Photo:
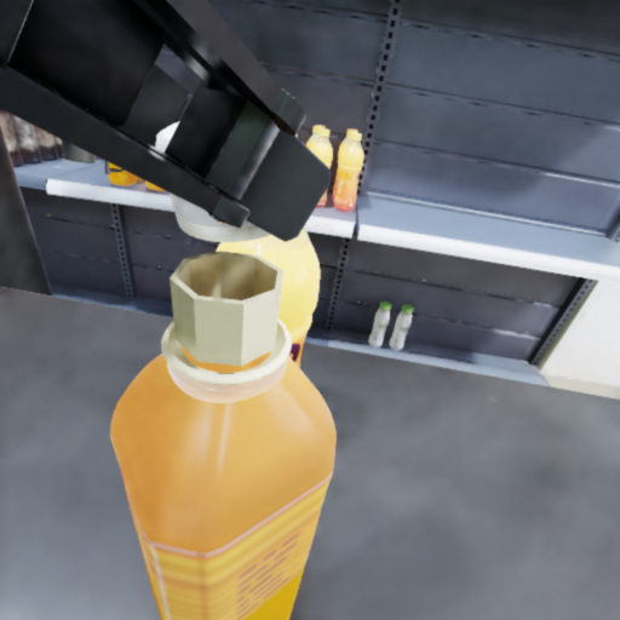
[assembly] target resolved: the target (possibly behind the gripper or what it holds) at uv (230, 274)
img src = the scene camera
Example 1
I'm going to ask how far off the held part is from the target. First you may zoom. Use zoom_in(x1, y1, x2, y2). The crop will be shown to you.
zoom_in(110, 130, 370, 390)
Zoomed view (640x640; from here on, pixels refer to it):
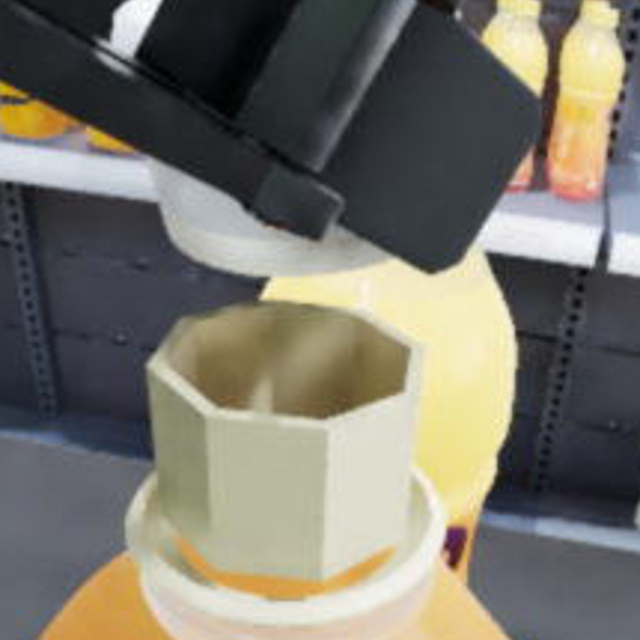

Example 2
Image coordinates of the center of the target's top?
(294, 355)

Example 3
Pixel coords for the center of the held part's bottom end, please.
(321, 202)

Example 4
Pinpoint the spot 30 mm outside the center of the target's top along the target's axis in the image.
(299, 13)

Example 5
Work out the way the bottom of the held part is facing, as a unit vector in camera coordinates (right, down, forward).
[0.03, 0.75, 0.66]

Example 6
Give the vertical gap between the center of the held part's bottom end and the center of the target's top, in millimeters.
9.4

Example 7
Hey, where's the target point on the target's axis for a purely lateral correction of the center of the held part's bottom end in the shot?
(296, 264)

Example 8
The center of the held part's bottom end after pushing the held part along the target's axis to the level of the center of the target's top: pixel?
(318, 283)

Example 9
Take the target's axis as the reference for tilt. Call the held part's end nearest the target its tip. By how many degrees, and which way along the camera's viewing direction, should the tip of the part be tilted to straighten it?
7° toward the camera

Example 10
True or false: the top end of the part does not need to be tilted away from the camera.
False

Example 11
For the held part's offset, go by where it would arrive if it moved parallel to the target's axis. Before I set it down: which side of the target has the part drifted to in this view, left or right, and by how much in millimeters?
Right, 2.3 millimeters

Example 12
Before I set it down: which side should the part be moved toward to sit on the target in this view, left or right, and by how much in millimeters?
Left, 2.3 millimeters

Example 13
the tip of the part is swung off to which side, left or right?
right

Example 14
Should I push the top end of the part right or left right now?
Right

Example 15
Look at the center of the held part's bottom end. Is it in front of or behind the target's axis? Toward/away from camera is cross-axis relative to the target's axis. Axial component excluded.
Behind

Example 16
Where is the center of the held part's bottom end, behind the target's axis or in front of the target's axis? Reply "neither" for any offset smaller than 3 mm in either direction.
Behind
